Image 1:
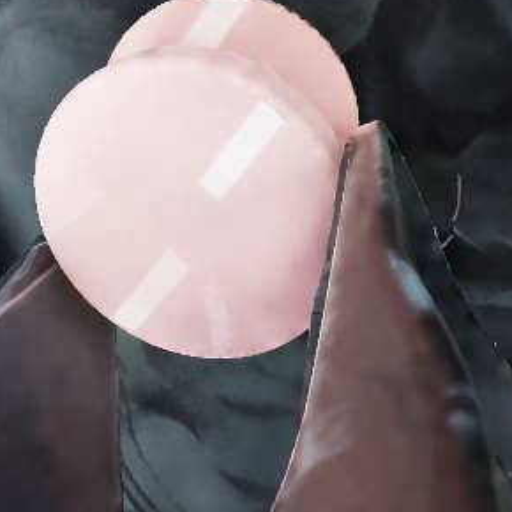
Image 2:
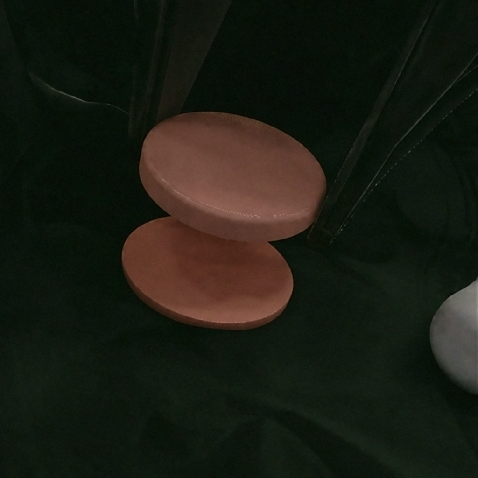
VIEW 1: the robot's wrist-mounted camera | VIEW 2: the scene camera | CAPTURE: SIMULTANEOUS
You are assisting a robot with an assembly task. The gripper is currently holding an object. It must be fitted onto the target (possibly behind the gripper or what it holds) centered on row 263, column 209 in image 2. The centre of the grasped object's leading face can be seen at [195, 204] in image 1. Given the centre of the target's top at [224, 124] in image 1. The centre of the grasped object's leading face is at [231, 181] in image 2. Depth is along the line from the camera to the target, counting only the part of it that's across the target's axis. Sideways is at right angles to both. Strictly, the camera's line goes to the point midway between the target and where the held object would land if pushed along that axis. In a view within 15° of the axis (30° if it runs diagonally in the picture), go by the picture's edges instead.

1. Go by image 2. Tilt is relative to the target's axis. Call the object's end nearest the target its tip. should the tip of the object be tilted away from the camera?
no
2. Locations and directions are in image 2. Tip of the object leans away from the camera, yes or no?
Yes
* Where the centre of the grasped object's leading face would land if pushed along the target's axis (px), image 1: [233, 135]
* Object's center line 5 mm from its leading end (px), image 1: [185, 216]
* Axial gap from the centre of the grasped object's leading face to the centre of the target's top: 29.6 mm
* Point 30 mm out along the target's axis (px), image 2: [229, 185]
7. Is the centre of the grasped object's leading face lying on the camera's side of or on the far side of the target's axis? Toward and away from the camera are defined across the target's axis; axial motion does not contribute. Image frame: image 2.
Far side
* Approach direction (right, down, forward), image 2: [-0.23, 0.81, 0.54]
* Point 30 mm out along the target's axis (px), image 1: [182, 191]
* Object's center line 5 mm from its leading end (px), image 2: [234, 168]
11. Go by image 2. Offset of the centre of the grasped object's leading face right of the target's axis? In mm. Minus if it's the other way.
0.1
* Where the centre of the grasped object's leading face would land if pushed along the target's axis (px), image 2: [211, 258]
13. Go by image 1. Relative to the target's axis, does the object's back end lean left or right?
Left
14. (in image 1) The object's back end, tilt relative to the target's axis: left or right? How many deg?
Left, 4.7°
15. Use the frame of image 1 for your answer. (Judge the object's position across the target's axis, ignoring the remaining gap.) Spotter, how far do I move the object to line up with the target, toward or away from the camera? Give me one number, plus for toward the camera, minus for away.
+1.2 mm
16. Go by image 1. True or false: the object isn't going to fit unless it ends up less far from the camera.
True
